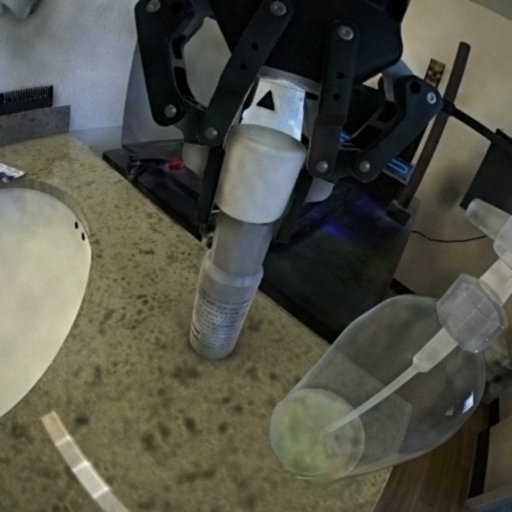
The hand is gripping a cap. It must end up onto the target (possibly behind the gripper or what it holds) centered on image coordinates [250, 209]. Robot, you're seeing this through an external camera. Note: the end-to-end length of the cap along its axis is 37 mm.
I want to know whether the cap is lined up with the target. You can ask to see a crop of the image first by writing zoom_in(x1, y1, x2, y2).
zoom_in(160, 120, 310, 270)
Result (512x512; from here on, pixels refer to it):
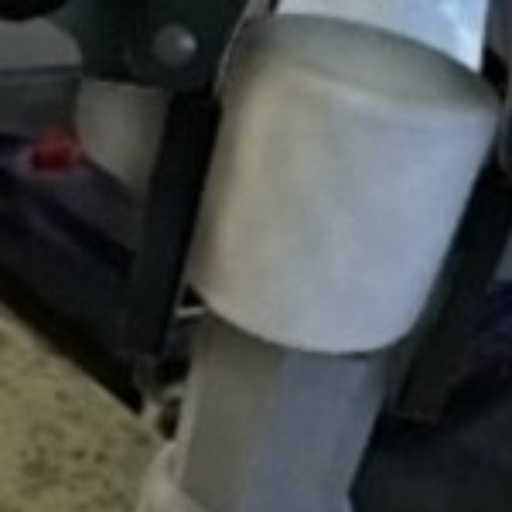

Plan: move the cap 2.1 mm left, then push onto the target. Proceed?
No. That move goes the wrong way. Tilt the cap's upper end 8° to the far side, pivoting on its lower end. Move the cap 2.1 mm right. Then push it straight on.

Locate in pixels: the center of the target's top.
(308, 306)

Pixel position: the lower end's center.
(299, 284)

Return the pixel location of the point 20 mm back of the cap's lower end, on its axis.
(336, 165)

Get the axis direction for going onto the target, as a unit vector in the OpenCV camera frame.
[-0.27, 0.77, 0.58]

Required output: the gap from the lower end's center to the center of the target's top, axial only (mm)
2.8

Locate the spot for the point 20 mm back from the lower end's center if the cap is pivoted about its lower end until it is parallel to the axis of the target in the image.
(337, 158)

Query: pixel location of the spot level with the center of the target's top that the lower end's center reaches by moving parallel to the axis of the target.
(294, 301)
